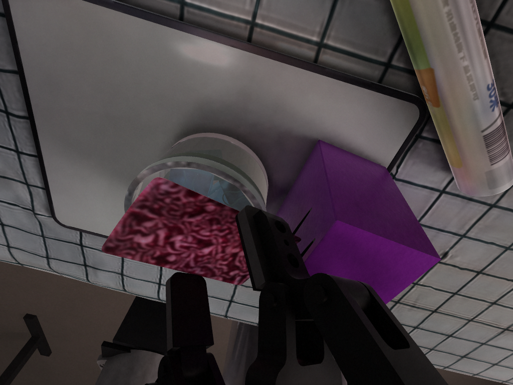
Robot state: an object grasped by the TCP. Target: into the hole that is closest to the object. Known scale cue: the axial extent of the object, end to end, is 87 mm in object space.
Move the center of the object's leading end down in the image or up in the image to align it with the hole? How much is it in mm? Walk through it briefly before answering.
Leading end at (269, 263), hole at (290, 270)
Gap along the axis ≈ 13.7 mm
Pushed straight in, it lands at (290, 270)
Its miss has a component of 0.1 px down in the image
Scale that way ≈ 1.68 px/mm
Offset = 0.1 / 1.68 = 0.1 mm
=> up, 0.1 mm
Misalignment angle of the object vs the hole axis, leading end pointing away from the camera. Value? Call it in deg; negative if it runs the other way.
27
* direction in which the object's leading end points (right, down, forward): [0.74, 0.39, 0.55]
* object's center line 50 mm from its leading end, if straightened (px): (190, 236)
